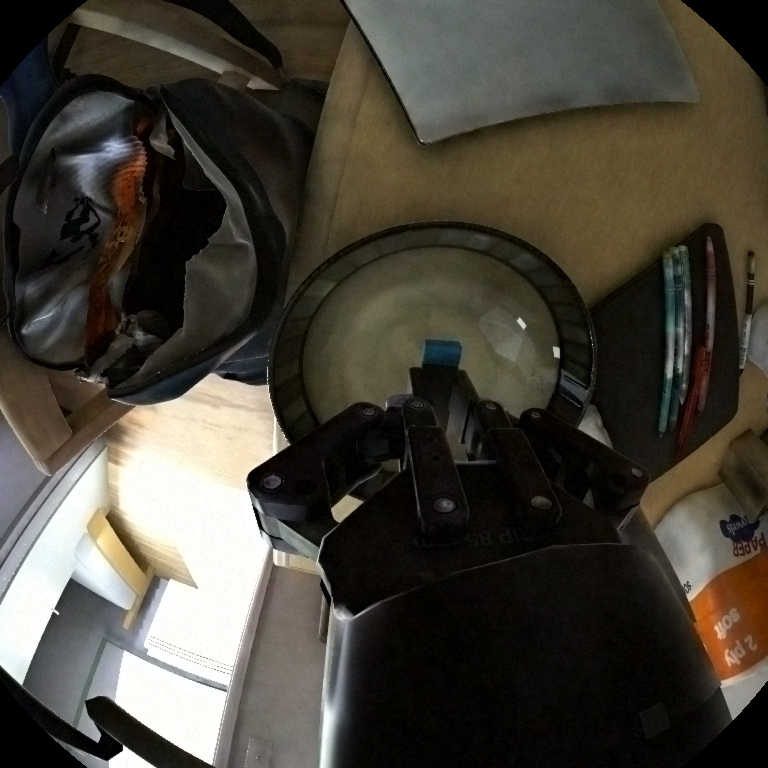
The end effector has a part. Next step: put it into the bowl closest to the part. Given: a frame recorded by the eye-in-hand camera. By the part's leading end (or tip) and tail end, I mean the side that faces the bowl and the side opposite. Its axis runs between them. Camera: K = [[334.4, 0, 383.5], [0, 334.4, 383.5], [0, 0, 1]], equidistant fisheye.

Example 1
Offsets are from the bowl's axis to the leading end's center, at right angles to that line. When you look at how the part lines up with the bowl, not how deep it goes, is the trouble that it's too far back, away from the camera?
No
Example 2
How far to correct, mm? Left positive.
-2.7 mm
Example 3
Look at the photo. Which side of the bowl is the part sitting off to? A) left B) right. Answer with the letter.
A
